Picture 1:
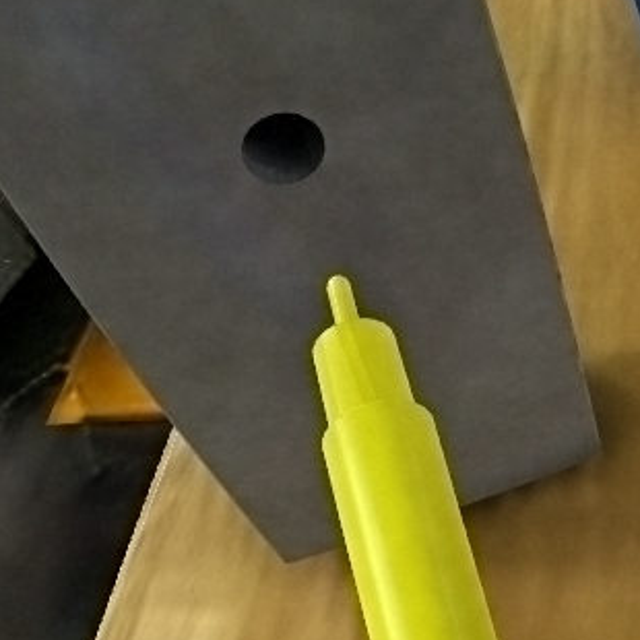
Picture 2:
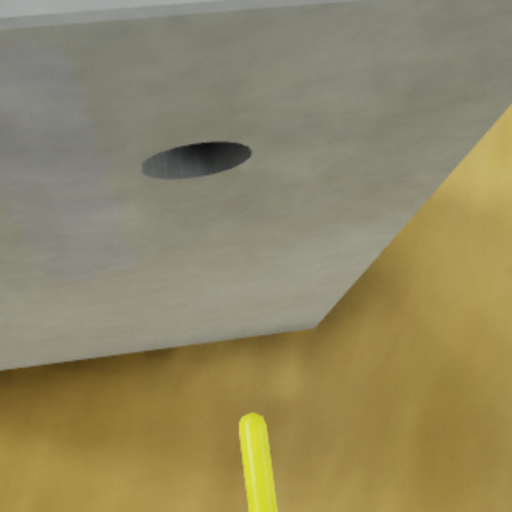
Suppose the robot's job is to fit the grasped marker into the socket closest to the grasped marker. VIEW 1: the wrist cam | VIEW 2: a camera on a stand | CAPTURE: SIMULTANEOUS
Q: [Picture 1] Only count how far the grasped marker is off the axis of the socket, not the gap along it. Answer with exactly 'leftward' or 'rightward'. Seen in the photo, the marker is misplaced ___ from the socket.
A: rightward

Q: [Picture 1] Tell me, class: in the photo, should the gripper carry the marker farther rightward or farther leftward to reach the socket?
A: It should carry it farther leftward.

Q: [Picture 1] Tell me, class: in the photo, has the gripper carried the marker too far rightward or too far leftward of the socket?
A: It has carried it too far rightward.

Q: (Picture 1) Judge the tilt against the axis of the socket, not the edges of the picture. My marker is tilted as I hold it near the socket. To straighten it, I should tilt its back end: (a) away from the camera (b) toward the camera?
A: b

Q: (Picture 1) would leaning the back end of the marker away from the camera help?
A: no

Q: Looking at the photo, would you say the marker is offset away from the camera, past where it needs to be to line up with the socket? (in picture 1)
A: Yes

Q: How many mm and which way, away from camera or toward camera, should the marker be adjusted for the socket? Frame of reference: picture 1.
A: 3 mm toward the camera.
